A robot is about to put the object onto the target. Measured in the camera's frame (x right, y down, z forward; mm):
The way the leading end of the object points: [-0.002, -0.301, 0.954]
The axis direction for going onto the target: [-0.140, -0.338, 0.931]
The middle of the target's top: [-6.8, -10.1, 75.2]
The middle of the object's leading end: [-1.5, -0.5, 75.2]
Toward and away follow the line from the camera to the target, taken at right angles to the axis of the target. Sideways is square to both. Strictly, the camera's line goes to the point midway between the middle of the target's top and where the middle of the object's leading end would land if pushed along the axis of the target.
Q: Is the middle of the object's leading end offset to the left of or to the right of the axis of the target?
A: right
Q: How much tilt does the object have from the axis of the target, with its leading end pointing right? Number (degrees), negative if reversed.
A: 7
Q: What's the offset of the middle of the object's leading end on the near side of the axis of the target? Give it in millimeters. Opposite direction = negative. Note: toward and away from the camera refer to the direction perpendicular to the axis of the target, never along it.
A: -10
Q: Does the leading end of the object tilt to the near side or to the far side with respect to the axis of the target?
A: far side
